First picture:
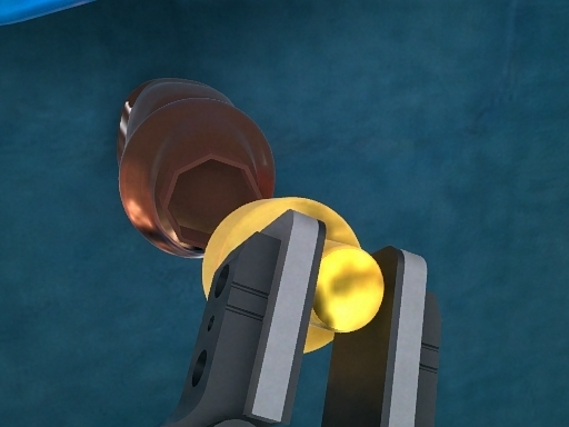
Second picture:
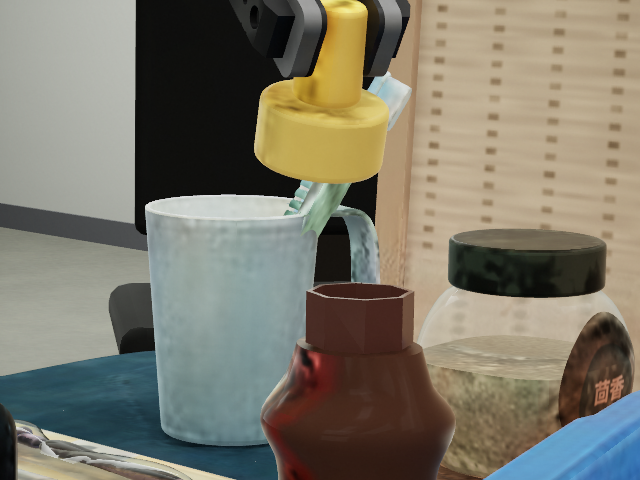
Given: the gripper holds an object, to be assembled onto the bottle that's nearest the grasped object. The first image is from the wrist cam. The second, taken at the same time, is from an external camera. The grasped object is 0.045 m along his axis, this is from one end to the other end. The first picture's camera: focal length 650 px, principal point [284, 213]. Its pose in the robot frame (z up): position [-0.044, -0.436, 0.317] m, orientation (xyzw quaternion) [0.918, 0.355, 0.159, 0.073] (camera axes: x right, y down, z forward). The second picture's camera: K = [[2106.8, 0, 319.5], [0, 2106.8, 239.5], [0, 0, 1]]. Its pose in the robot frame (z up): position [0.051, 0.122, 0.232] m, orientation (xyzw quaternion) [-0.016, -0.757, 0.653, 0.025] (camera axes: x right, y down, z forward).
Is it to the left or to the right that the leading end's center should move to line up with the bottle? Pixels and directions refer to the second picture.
Right
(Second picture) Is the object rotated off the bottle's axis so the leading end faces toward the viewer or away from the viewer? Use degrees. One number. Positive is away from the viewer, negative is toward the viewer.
14.0
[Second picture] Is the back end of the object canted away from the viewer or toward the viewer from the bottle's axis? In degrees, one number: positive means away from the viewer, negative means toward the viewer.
-14.0
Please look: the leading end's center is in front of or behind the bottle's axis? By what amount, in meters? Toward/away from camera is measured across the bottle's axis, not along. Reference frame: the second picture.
In front, 0.0009 m
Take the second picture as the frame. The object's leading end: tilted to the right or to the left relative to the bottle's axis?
Left
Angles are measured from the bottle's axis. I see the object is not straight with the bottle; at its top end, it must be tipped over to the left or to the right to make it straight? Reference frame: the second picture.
It must be tipped to the left.
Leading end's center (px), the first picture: [270, 270]
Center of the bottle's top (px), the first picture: [213, 204]
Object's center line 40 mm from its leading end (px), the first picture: [336, 286]
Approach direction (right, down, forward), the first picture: [-0.24, -0.25, 0.94]
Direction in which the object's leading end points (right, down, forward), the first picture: [-0.33, 0.00, 0.94]
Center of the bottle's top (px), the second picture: [360, 290]
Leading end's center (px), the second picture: [317, 161]
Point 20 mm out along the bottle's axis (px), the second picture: [361, 219]
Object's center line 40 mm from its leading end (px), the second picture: [335, 22]
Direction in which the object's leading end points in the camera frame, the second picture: [-0.12, 0.92, 0.38]
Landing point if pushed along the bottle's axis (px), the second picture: [315, 290]
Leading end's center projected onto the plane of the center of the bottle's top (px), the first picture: [244, 231]
